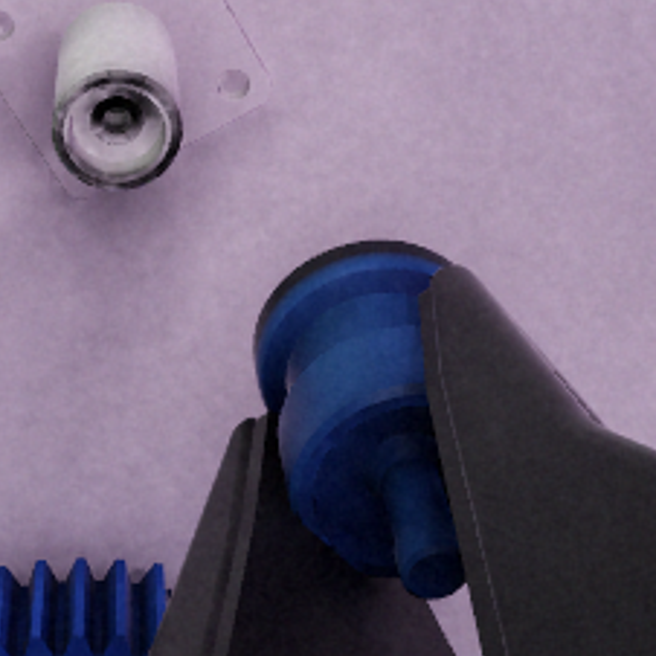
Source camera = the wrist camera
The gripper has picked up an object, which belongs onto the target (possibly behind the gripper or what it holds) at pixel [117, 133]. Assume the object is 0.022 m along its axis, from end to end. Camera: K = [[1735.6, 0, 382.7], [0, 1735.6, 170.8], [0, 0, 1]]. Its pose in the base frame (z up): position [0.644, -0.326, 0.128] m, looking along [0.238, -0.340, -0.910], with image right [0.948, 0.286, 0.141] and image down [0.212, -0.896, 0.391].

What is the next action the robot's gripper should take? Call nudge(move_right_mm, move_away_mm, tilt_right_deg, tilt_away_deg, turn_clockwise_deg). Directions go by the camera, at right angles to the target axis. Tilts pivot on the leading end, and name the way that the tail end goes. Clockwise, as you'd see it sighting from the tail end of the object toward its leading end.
nudge(-13.6, -10.9, -1, -5, 0)
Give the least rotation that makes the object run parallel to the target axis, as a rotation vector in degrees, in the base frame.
[-4, -3, 0]
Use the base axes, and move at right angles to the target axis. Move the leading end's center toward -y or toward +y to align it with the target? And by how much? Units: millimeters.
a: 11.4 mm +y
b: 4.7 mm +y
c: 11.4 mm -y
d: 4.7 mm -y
b
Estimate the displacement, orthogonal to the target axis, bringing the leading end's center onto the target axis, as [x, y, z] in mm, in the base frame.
[-16.8, 4.7, 0.0]
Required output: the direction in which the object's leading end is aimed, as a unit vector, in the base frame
[-0.05, 0.08, -1.00]
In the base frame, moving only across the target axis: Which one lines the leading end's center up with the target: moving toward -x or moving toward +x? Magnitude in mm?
-x, 16.8 mm
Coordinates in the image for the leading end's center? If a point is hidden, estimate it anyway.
[368, 336]
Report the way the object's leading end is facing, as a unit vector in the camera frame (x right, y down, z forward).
[-0.16, -0.47, 0.87]
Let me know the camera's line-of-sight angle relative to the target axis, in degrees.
22°
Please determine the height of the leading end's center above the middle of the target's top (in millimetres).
12.4 mm
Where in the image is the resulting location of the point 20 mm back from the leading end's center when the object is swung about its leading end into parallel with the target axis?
[420, 524]
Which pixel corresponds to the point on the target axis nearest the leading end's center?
[117, 211]
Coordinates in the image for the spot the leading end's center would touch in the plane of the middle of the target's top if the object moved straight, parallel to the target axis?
[344, 249]
